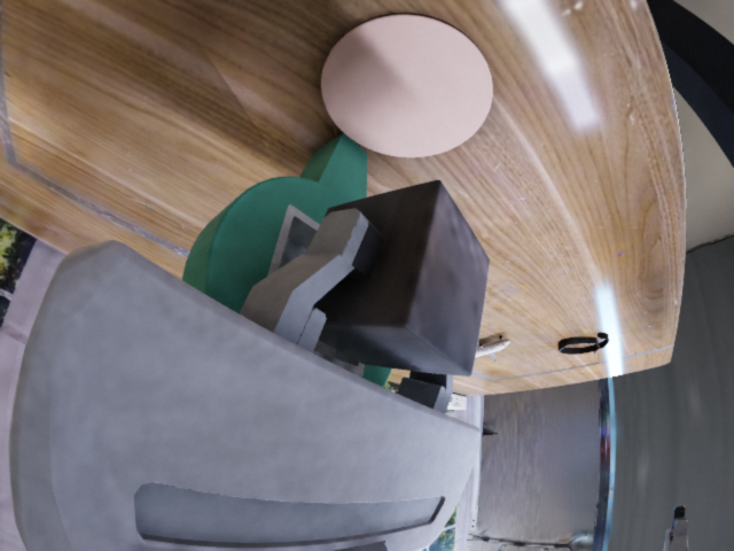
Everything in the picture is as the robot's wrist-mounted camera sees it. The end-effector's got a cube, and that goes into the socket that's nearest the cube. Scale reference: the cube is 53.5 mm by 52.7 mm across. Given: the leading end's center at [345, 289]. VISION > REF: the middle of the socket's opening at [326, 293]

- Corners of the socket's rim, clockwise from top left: [293, 215], [370, 267], [358, 366], [263, 330]
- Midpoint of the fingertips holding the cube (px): [406, 269]
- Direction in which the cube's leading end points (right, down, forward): [-0.77, 0.06, 0.64]
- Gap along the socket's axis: 13.2 mm
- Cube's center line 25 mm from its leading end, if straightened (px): [389, 276]
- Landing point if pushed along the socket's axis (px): [325, 295]
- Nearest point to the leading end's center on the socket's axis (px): [345, 287]

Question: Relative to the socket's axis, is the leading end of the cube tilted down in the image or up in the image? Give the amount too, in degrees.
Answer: 10° up

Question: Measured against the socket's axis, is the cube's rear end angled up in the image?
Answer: No

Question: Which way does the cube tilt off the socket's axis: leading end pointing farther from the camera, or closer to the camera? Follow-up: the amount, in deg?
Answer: 2° farther

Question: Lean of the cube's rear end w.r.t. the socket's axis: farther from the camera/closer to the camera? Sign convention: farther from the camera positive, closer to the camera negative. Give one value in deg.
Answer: -2

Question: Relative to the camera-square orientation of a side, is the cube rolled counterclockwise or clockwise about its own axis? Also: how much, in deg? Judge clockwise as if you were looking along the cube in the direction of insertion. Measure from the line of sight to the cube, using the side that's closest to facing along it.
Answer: 30° clockwise

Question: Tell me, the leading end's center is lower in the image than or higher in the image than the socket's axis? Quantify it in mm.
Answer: 0.8 mm lower

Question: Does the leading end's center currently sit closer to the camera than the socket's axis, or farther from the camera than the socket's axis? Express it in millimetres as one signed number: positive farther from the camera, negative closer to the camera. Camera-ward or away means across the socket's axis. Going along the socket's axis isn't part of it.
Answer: -0.5

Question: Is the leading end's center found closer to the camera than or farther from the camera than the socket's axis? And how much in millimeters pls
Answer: 0.5 mm closer

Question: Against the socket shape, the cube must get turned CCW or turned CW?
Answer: CCW

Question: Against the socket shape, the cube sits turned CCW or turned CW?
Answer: CW
